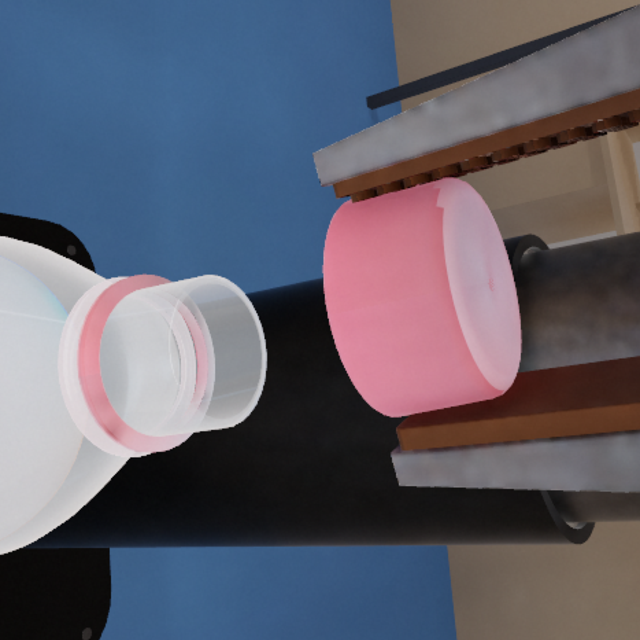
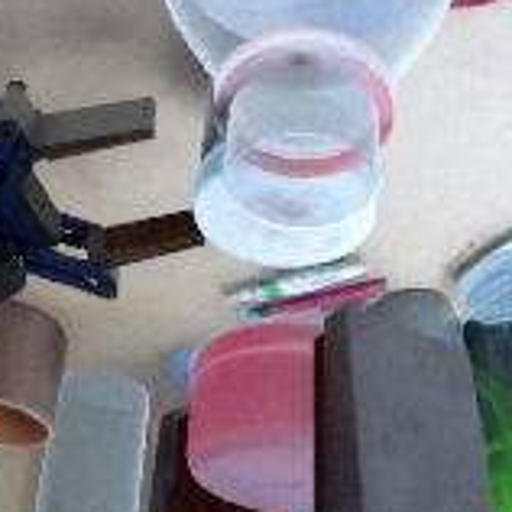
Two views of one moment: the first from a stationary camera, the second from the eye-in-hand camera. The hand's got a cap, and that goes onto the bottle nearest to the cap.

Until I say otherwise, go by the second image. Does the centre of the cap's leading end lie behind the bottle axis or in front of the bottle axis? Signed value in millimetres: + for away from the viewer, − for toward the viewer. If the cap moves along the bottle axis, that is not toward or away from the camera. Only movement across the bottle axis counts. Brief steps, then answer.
The second image: leading end at [303, 377], bottle at [302, 183]
The first image: leading end at [378, 305], bottle at [220, 350]
Let g be the gap along the axis, d the offset away from the second image's camera, and s the offset to the right in the second image
s ≈ 0.8 mm
In the second image it looks 28.2 mm out along the axis: 0.76 g + 0.65 d = 28.2
In the first image it looks 23.1 mm out along the axis: 0.77 g - 0.46 d - 0.44 s = 23.1
Solving: g = 33.2 mm, d = 4.6 mm
Final answer: +4.6
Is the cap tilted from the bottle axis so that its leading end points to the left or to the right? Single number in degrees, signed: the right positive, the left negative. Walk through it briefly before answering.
Leading end at [303, 377]
10 mm back along its center line: [299, 439]
If it were straight, that would be at [302, 439]
The difference has a component of 3.2 px to the left
At about 7.18 px/mm, that's 3.2 / 7.18 = 0.4 mm
Its back end leans asin(0.4 / 10) = 2° that way, so its leading end points to the right
Final answer: +2
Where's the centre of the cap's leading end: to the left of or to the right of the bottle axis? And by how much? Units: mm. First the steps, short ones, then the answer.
Leading end at [303, 377], bottle at [302, 183]
Gap along the axis ≈ 33.2 mm
Pushed straight on, it lands at [306, 200]
Its miss has a component of 4.9 px to the right
Scale that way ≈ 6.01 px/mm
Offset = 4.9 / 6.01 = 0.8 mm
Final answer: Right, 0.8 mm
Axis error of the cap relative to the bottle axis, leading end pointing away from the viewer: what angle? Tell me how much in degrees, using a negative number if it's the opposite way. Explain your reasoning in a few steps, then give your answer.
If it were straight, the cap would be seen about 63° from end-on
It's seen about 62° from end-on
Its back end leans 63 - 62 = 1° toward the viewer, so its leading end points away from the viewer
Final answer: +1
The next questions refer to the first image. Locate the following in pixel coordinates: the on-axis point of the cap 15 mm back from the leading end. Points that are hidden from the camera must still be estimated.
[476, 285]
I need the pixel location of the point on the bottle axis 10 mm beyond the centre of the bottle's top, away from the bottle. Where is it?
[267, 341]
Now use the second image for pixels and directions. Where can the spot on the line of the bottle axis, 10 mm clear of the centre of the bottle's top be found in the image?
[301, 232]
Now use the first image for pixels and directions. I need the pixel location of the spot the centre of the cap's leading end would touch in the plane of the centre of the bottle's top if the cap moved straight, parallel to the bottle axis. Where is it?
[203, 338]
